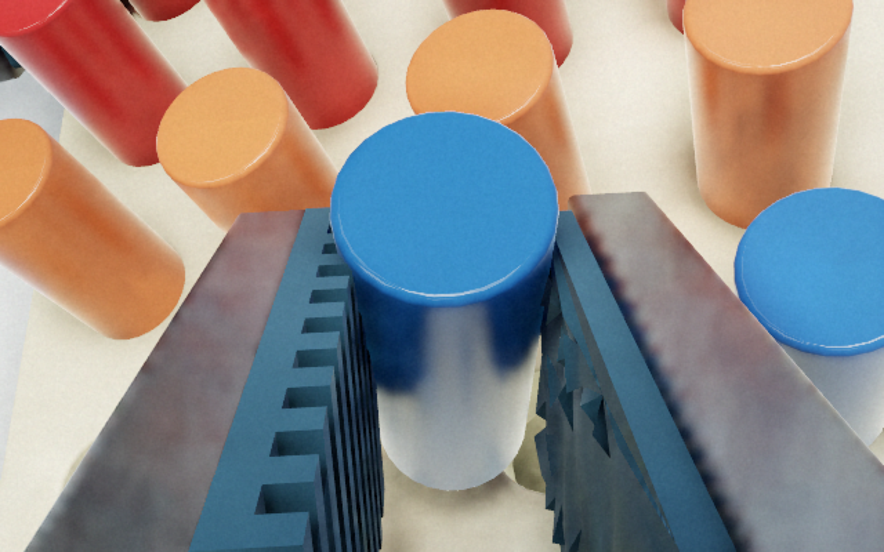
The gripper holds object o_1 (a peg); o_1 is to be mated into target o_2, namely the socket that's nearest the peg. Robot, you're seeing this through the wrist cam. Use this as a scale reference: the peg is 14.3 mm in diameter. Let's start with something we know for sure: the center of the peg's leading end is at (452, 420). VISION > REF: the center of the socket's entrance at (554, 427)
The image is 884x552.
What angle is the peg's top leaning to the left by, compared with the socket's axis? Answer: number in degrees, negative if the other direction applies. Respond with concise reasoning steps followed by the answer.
Lower end at (452, 420)
30 mm back along its center line: (446, 276)
If it were straight, that would be at (343, 290)
The difference has a component of 99.3 px to the right
At about 13.39 px/mm, that's 99.3 / 13.39 = 7.4 mm
Its top leans asin(7.4 / 30) = 14° that way, so its lower end points to the left
So: -14
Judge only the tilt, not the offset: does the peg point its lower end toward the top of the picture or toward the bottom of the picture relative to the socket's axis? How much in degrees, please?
down, 1°
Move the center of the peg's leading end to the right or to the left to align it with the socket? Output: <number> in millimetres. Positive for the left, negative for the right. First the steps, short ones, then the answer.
Lower end at (452, 420), socket at (554, 427)
Gap along the axis ≈ 10.9 mm
Pushed straight in, it lands at (478, 451)
Its miss has a component of 76.5 px to the left
Scale that way ≈ 9.23 px/mm
Offset = 76.5 / 9.23 = 8.3 mm
So: -8.3
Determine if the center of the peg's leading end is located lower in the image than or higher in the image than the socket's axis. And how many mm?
lower, 1.9 mm
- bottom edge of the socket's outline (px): (557, 493)
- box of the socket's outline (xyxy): [489, 366, 620, 493]
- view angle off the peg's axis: 20°
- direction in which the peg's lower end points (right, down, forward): [0.02, 0.47, 0.88]
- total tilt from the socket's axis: 14°
